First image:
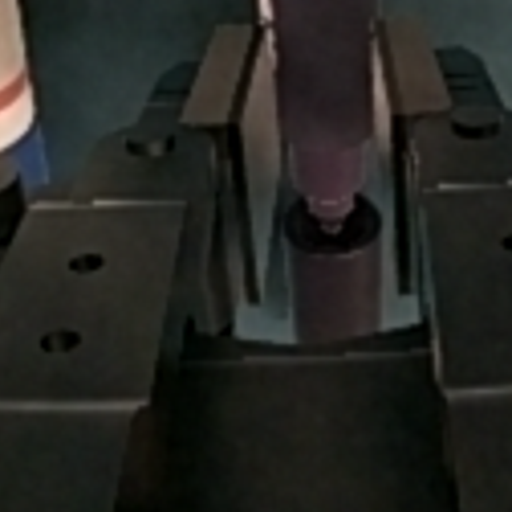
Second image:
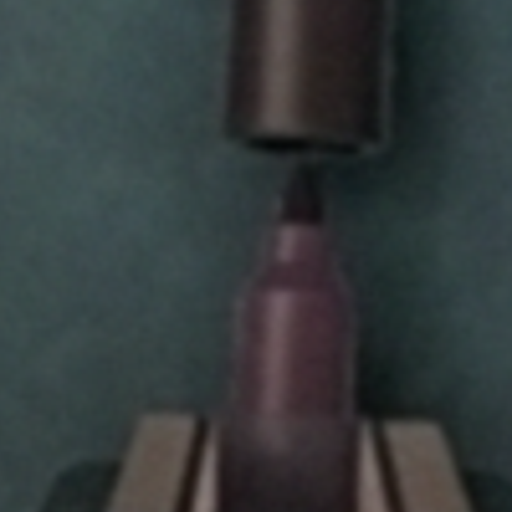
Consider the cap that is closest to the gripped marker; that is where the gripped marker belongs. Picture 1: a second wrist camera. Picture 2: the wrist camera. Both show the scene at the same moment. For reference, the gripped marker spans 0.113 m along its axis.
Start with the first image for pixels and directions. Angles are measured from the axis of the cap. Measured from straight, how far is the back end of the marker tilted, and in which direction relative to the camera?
4.2°, toward the camera
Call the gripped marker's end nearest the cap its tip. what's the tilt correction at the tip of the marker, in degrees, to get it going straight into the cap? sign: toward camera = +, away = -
+4.2°
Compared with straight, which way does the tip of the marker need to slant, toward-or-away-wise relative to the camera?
Toward the camera
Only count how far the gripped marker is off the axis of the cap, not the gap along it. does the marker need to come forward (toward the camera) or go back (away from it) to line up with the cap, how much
back, 5.5 mm
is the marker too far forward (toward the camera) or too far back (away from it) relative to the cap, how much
too far forward, 5.5 mm
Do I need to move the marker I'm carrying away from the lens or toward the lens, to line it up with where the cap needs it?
I need to move it away from the lens.
